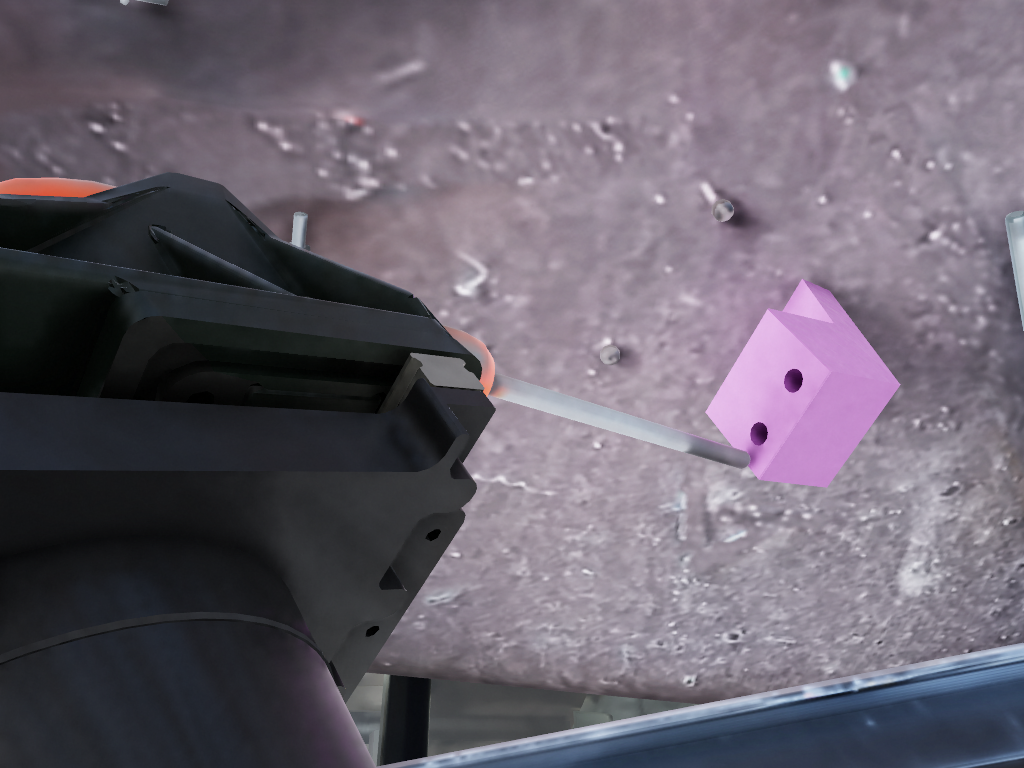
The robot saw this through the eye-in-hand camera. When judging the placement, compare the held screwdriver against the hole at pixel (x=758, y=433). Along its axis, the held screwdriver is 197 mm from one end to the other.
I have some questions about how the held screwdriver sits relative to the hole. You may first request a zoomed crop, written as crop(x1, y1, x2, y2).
crop(650, 370, 810, 530)
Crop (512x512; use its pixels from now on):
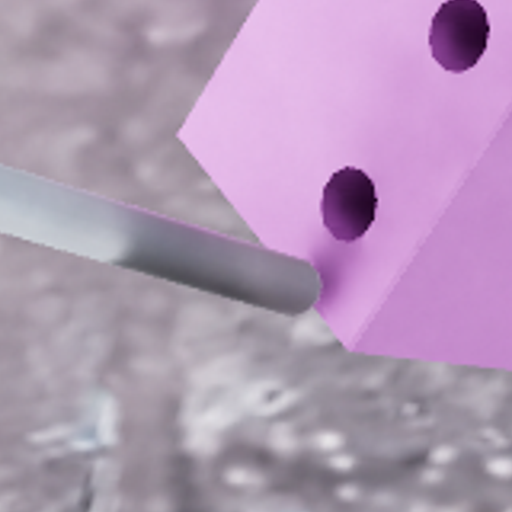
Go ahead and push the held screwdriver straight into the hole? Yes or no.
No. Swing the held screwdriver's back end 8° down in the image, pivoting on its leading end. Move the held screwdriver 8 mm up in the image and 4 mm towards the camera. Then slide it straight in.
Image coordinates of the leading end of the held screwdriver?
(306, 291)
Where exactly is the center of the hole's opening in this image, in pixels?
(348, 204)
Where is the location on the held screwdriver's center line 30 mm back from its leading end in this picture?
(49, 211)
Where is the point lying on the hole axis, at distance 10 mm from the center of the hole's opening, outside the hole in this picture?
(262, 191)
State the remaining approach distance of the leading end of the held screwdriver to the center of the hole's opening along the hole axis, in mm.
0 mm
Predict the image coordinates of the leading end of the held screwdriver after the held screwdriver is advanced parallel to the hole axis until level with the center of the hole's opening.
(308, 291)
